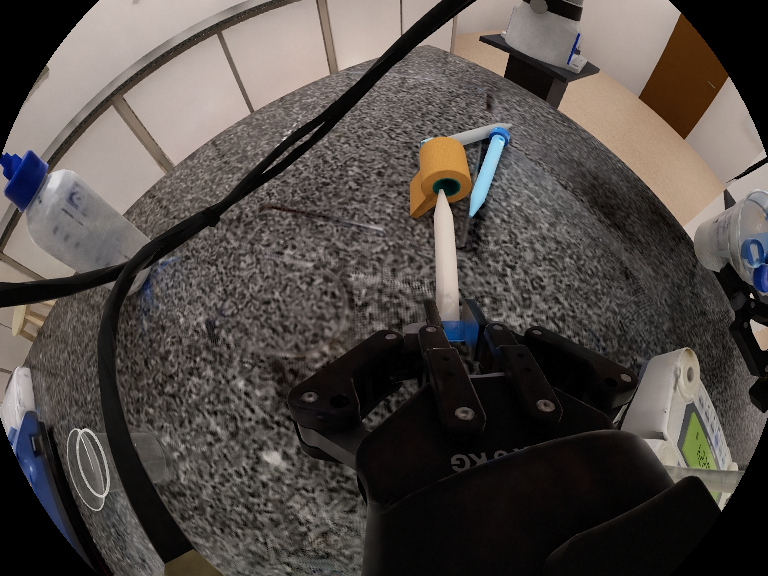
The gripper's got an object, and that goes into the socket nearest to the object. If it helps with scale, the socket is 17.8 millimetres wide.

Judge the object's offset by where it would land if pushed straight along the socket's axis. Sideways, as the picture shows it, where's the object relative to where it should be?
Too far left

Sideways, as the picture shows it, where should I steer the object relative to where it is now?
Further right

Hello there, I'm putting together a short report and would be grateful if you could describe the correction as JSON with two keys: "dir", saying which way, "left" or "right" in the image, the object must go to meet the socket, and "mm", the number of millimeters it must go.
{"dir": "right", "mm": 4.1}

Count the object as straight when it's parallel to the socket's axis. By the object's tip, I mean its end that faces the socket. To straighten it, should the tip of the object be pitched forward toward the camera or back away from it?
The tip should be pitched back away from the camera.
